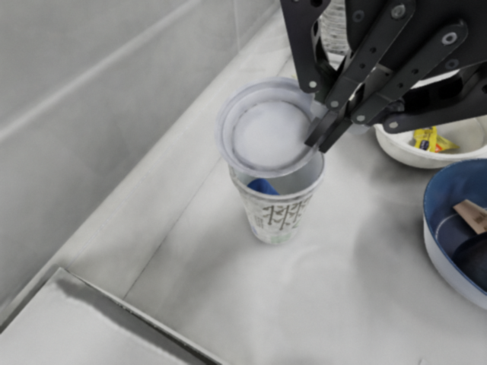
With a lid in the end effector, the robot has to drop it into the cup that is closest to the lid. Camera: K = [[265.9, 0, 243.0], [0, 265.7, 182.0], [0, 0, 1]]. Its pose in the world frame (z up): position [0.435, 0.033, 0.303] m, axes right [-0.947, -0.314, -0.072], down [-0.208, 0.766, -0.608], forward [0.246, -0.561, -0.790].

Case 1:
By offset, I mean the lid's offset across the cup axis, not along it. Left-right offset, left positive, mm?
5.5 mm

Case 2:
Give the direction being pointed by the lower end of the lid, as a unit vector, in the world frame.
[-0.03, -0.35, -0.94]

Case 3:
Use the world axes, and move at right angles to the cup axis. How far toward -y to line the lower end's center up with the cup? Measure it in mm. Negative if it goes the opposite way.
-6.7

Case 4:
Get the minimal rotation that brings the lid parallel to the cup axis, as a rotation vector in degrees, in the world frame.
[20, -2, 0]

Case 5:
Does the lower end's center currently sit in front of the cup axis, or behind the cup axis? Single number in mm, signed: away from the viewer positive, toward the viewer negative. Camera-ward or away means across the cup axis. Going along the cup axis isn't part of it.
+8.2

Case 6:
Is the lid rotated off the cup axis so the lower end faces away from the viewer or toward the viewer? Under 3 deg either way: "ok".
away

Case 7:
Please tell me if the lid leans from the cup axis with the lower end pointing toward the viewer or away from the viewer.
away

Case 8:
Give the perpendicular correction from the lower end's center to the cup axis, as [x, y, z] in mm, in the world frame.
[-7.2, 6.7, 0.0]

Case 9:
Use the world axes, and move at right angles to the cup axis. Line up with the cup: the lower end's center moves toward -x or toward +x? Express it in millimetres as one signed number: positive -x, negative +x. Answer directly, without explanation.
+7.2
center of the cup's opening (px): (276, 157)
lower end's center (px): (270, 135)
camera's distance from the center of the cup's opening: 24.6 cm
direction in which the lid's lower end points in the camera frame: [0.20, 0.31, 0.93]
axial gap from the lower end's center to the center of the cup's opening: 18.9 mm
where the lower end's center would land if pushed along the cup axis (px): (270, 150)
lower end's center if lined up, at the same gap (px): (277, 142)
